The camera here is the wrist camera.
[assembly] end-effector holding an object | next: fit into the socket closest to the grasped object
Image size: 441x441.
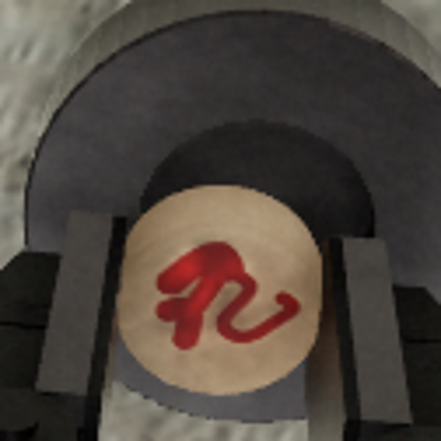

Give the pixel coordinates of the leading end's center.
(220, 263)

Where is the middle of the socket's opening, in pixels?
(256, 228)

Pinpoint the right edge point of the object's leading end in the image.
(320, 264)

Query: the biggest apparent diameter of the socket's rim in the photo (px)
238 px

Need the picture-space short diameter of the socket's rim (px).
210 px

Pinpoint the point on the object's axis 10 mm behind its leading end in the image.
(219, 314)

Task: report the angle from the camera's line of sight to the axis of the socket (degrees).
28 degrees

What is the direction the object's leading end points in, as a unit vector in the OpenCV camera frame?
[0.01, -0.47, 0.88]

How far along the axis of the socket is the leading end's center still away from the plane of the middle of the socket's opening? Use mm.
3 mm

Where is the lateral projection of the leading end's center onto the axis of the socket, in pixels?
(256, 242)

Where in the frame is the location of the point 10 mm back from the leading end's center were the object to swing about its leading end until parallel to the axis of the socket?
(219, 306)

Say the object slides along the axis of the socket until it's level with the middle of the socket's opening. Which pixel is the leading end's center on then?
(220, 249)

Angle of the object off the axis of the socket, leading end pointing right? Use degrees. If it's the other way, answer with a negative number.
0

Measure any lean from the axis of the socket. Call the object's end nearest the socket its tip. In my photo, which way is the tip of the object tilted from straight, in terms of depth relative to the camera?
Toward the camera

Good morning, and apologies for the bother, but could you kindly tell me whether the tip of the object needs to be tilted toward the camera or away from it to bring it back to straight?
Away

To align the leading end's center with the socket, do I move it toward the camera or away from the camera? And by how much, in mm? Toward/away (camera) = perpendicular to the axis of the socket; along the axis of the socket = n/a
Toward, 3 mm

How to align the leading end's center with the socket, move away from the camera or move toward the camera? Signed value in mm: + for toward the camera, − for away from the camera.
3

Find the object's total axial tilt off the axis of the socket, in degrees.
6 degrees
